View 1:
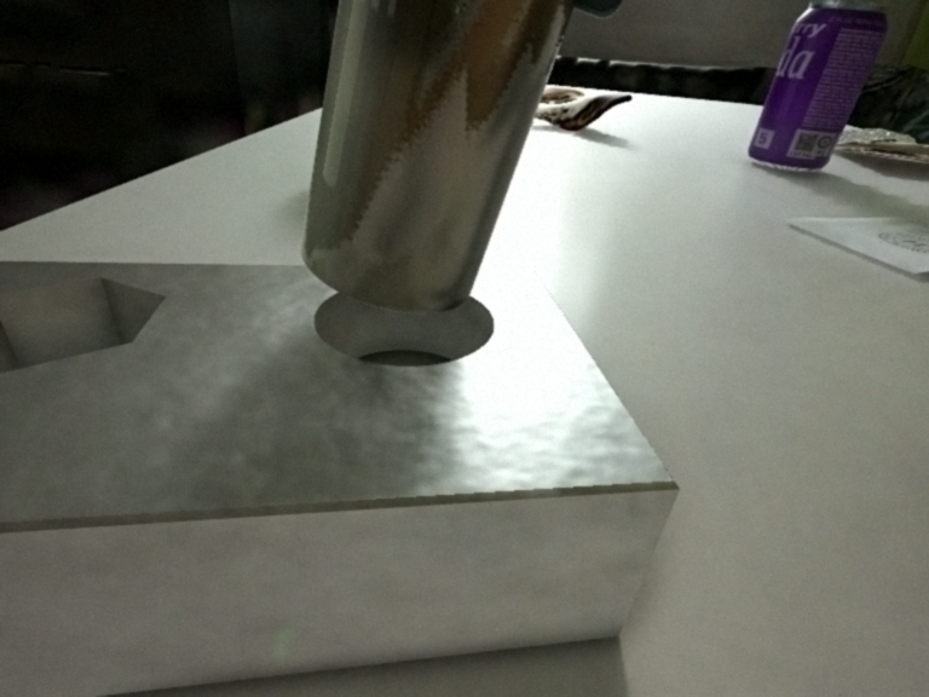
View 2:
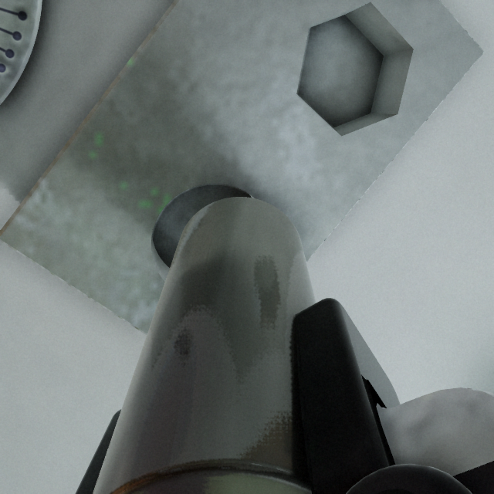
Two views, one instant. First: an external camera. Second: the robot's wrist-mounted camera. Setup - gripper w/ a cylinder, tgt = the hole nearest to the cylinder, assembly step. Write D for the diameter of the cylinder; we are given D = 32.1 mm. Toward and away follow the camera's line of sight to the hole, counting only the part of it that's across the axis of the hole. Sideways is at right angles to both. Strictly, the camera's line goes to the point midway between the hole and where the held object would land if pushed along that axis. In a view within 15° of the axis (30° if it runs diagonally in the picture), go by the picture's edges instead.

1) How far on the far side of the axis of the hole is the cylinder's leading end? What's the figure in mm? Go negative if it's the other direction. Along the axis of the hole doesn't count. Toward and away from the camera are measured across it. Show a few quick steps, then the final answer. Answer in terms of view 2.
View 2: leading end at [240, 255], hole at [213, 244]
View 1: leading end at [388, 268], hole at [406, 317]
Let g be the gap along the axis, d the offset away from view 2's camera, and s the offset to the right in view 2
s ≈ 5.0 mm
In view 2 it looks 5.2 mm out along the axis: 0.29 g + 0.95 d - 0.06 s = 5.2
In view 1 it looks 9.0 mm out along the axis: 0.88 g + 0.44 d + 0.17 s = 9.0
Solving: g = 7.5 mm, d = 3.5 mm
Final answer: 3.5
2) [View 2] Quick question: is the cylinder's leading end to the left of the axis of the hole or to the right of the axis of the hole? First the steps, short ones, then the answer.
Leading end at [240, 255], hole at [213, 244]
Gap along the axis ≈ 7.5 mm
Pushed straight in, it lands at [235, 247]
Its miss has a component of 18.5 px right
Scale that way ≈ 3.67 px/mm
Offset = 18.5 / 3.67 = 5.0 mm
Final answer: right
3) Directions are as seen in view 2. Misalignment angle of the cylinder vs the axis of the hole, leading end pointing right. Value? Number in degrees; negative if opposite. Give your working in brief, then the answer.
Leading end at [240, 255]
50 mm back along its center line: [234, 382]
If it were straight, that would be at [291, 343]
The difference has a component of 69.0 px left
At about 6.12 px/mm, that's 69.0 / 6.12 = 11.3 mm
Its tail end leans asin(11.3 / 50) = 13° that way, so its leading end points right
Final answer: 13
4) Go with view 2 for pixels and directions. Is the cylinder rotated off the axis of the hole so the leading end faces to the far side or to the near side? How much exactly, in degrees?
near side, 3°
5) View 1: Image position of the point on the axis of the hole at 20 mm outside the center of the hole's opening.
[408, 212]
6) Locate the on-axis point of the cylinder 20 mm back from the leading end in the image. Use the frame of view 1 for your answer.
[416, 163]
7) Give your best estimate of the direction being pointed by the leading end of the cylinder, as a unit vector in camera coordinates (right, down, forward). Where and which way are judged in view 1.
[-0.31, 0.80, 0.51]
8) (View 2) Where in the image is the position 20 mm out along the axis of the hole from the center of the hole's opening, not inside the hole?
[223, 267]
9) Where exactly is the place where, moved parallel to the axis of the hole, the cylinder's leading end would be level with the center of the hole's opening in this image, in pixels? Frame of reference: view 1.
[388, 304]
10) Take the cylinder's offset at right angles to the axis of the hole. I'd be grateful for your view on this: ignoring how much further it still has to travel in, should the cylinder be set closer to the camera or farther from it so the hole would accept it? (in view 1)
closer
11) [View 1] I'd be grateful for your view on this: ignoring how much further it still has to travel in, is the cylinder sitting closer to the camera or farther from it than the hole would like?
farther
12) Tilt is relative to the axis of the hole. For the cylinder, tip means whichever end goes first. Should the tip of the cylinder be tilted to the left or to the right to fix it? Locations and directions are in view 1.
The tip should be tilted to the right.
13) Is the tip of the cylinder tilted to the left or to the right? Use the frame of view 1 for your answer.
The tip is tilted to the left.
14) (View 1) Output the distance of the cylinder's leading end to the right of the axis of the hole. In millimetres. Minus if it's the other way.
-3.4
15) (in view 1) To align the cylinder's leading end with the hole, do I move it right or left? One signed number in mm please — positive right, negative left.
3.4
